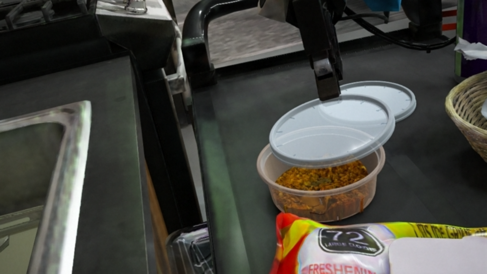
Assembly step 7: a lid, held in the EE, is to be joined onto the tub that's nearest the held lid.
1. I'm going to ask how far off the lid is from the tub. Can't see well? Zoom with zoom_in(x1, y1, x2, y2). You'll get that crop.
zoom_in(230, 20, 470, 260)
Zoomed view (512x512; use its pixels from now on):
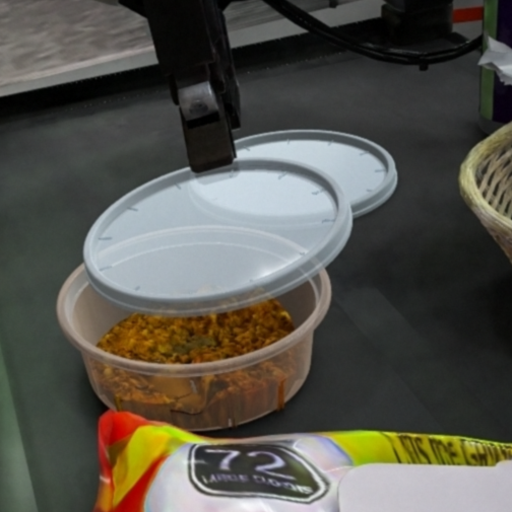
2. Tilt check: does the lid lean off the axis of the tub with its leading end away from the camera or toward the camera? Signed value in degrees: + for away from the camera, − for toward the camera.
2
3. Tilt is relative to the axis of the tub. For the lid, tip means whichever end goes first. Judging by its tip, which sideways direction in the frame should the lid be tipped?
Left
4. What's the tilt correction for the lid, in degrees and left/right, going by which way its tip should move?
7° left
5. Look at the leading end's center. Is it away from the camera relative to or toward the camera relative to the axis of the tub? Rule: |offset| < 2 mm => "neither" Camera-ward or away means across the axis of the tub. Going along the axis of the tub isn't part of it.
Away
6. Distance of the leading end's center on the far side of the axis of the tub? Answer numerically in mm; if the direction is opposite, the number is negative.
24.2
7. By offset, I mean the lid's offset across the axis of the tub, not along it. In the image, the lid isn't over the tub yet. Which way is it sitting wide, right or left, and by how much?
Right, 12.9 mm
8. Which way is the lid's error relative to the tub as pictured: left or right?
Right
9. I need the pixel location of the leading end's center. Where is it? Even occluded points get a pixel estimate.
[213, 236]
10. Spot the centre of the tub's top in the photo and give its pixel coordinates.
[189, 287]
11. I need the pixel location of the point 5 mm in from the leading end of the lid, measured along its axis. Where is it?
[211, 227]
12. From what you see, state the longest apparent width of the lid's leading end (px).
272
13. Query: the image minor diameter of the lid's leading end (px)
137
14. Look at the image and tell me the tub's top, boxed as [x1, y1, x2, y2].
[56, 225, 329, 365]
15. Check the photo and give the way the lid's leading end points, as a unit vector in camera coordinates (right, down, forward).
[0.29, 0.83, 0.47]
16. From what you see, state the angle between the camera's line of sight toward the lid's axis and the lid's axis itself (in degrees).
59
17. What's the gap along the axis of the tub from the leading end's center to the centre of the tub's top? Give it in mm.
10.9 mm
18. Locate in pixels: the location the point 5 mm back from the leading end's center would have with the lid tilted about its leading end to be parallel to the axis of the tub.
[212, 226]
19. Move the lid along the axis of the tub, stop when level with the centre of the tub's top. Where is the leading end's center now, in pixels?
[215, 257]
